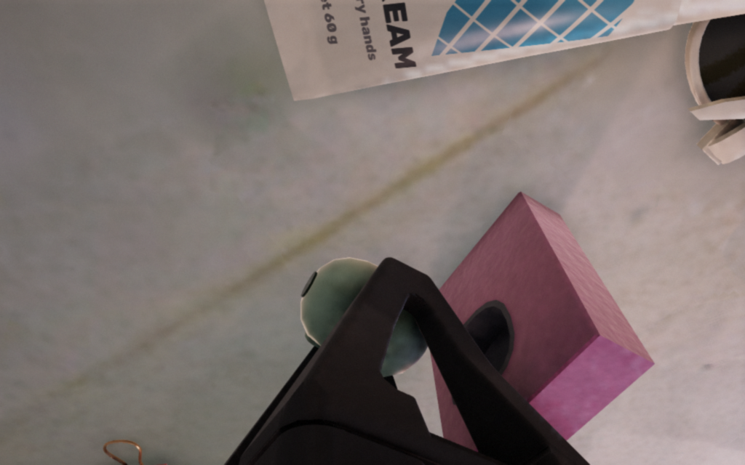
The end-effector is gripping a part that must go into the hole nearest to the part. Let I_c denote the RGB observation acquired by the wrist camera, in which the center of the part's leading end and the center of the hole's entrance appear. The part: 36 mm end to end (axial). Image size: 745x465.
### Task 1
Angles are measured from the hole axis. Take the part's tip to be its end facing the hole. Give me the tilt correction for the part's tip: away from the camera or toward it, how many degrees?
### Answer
Away from the camera, 6°
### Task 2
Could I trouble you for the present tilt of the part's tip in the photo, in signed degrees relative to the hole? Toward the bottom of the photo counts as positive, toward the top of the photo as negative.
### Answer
+4°
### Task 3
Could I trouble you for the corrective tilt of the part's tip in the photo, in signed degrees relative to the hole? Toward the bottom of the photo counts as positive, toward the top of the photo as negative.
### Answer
-4°
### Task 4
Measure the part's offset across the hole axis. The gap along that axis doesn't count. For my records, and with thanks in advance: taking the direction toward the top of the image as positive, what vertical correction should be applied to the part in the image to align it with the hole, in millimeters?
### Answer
+5.6 mm
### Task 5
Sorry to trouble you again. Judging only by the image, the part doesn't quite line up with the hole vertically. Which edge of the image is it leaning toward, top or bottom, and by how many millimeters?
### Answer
Bottom, 5.6 mm
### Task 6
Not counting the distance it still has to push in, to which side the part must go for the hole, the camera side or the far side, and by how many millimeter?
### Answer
To the far side, 6.3 mm.
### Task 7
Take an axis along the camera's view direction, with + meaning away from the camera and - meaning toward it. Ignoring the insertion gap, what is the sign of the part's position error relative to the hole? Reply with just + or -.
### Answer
-
